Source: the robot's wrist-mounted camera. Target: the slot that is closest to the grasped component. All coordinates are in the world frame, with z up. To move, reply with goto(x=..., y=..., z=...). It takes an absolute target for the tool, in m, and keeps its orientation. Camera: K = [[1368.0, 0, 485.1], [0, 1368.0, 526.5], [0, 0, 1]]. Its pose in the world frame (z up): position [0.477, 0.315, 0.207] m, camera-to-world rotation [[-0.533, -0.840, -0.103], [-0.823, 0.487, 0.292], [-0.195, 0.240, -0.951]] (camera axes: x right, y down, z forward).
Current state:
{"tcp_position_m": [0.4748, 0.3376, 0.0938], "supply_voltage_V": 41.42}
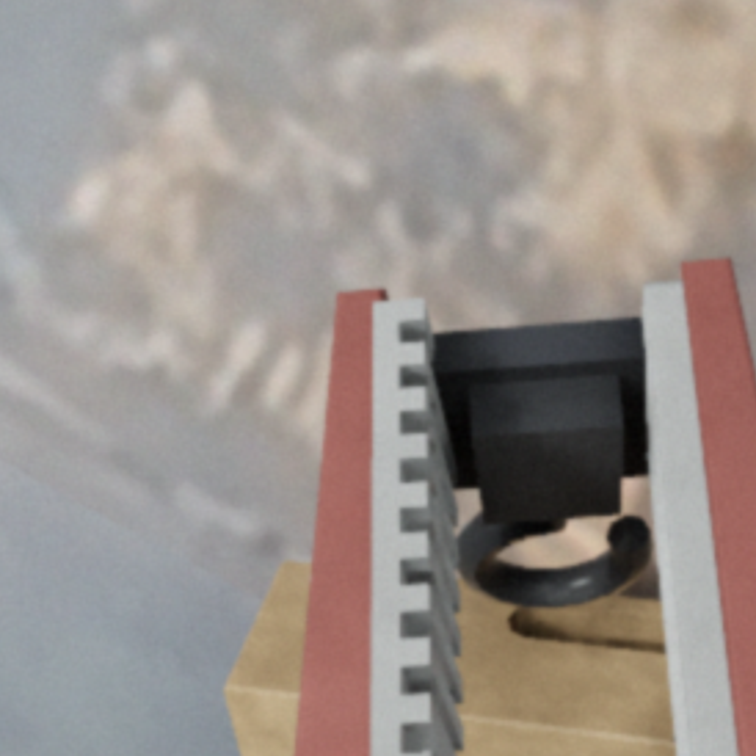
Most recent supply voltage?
41.42 V
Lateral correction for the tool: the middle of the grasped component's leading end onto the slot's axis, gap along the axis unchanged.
goto(x=0.4723, y=0.3333, z=0.0929)
